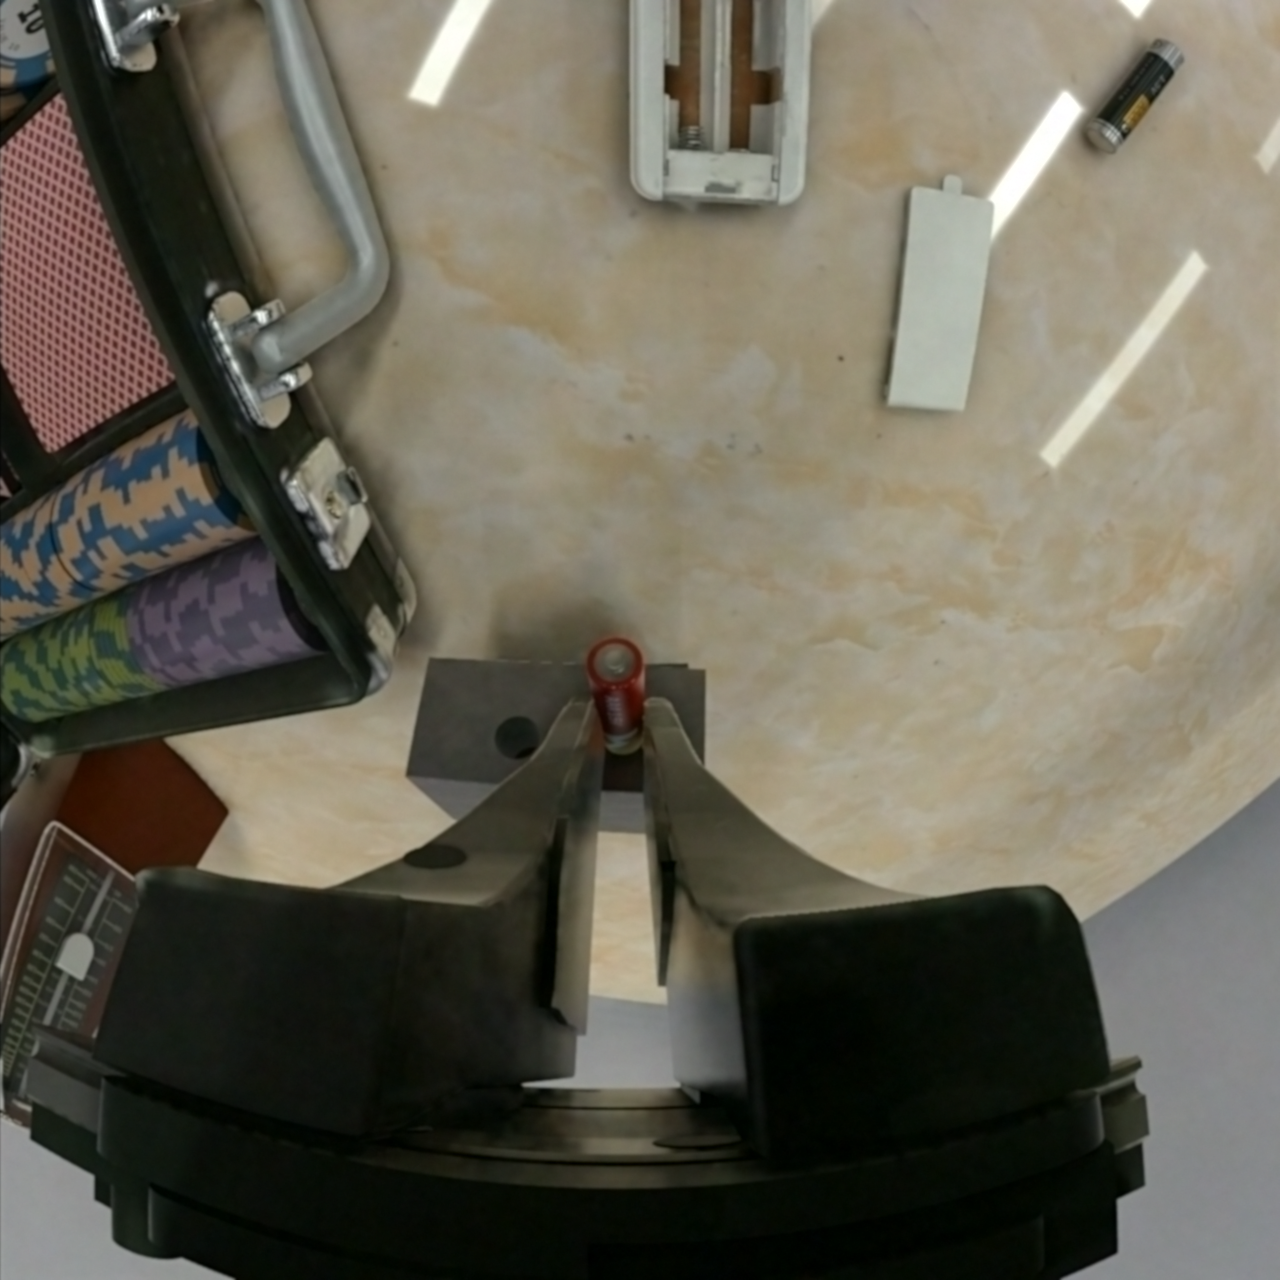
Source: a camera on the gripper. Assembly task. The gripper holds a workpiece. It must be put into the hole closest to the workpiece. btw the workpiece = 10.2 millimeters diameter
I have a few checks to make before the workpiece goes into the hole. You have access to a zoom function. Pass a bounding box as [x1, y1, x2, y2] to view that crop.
[530, 610, 720, 800]
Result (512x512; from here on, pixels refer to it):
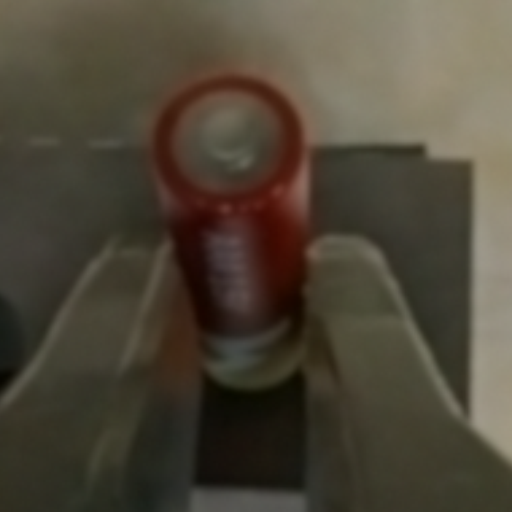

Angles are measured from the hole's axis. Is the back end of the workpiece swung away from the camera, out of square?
No

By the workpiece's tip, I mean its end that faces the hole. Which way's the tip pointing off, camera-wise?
Away from the camera.

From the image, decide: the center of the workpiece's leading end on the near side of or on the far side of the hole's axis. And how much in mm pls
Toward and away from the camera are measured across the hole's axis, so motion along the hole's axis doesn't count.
Far side, 2 mm

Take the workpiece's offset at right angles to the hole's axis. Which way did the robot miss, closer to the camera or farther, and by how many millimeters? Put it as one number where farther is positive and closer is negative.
+2 mm

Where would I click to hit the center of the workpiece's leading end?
[250, 335]

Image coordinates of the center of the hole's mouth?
[366, 364]

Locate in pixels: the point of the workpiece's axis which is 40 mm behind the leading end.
[230, 159]

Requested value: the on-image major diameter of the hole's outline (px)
128 px

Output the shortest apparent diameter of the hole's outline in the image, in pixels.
119 px

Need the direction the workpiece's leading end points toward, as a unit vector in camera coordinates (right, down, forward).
[0.01, 0.43, 0.90]

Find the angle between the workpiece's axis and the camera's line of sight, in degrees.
17°

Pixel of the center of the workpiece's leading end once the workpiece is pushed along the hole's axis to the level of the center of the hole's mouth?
[252, 347]

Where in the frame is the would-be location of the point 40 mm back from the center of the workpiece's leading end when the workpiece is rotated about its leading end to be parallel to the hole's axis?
[227, 123]
